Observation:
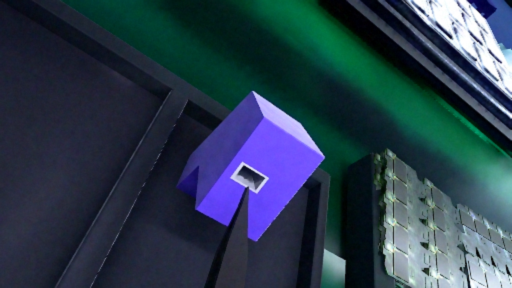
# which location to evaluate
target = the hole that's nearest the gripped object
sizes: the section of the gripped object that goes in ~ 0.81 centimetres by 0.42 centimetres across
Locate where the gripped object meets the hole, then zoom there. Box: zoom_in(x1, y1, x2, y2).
zoom_in(170, 130, 280, 240)
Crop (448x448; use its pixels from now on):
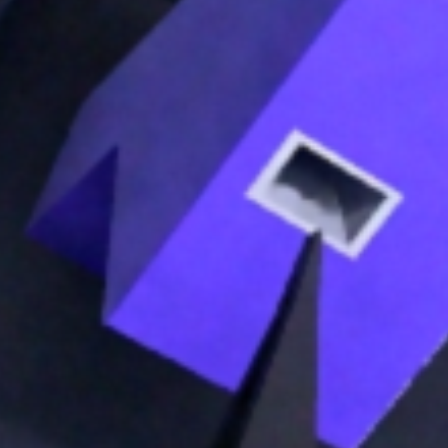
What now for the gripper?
Tilt the gripped object's back end 13 degrees right, pivoting on its leading end. Turn it 13 degrees counterclockwise, as seen from its back end. Move the gripped object 2 mm right and 4 mm to the far side. Then slide it straight in.
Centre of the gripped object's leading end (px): (314, 235)
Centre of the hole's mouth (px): (324, 195)
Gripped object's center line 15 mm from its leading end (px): (290, 337)
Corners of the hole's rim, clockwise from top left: (300, 142), (388, 195), (348, 247), (260, 195)
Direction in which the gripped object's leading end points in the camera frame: [0.10, -0.42, 0.90]
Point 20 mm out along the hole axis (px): (346, 300)
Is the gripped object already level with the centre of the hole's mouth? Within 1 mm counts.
No
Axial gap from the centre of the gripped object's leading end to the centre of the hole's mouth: 15 mm
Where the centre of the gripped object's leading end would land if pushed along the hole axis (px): (301, 162)
